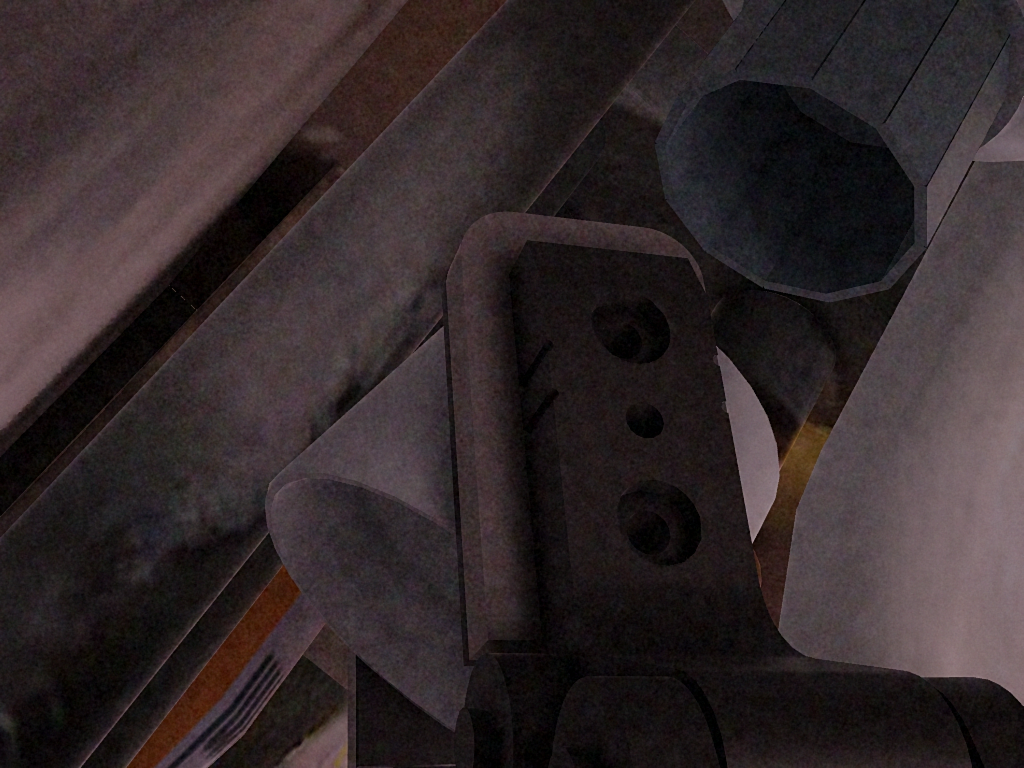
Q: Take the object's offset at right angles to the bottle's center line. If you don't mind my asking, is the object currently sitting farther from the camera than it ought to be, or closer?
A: farther
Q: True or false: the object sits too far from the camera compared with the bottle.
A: True
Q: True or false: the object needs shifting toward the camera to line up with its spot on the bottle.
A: True
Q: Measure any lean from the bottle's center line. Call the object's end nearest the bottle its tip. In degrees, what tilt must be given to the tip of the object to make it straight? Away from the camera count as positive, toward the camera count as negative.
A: -2°
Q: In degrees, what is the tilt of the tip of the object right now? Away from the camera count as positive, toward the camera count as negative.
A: +2°
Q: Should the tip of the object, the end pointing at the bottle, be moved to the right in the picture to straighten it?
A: No
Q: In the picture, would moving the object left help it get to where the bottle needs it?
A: No
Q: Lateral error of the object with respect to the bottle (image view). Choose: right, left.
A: Left
